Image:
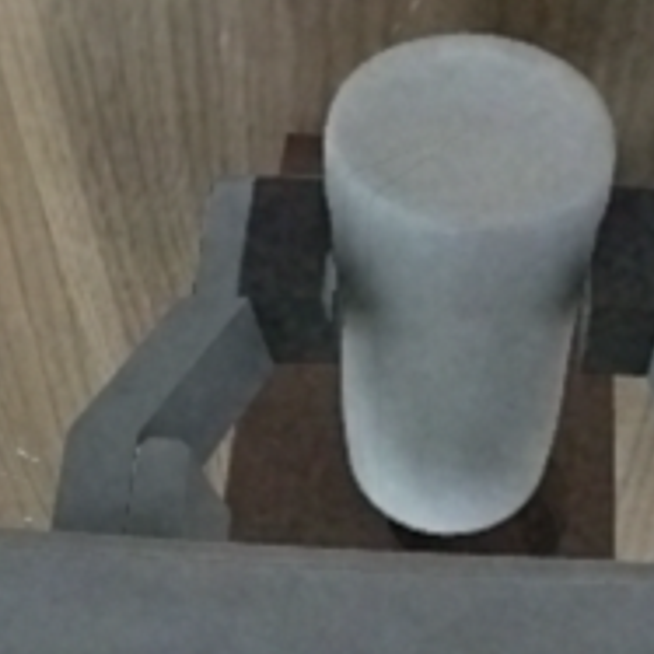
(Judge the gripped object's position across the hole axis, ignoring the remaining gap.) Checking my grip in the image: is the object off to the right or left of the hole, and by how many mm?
Left, 6.0 mm

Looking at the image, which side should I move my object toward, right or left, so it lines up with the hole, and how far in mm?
Right, 6.0 mm

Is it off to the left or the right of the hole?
left

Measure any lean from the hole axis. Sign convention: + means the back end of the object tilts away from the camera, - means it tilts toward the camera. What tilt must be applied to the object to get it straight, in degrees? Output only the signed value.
+2
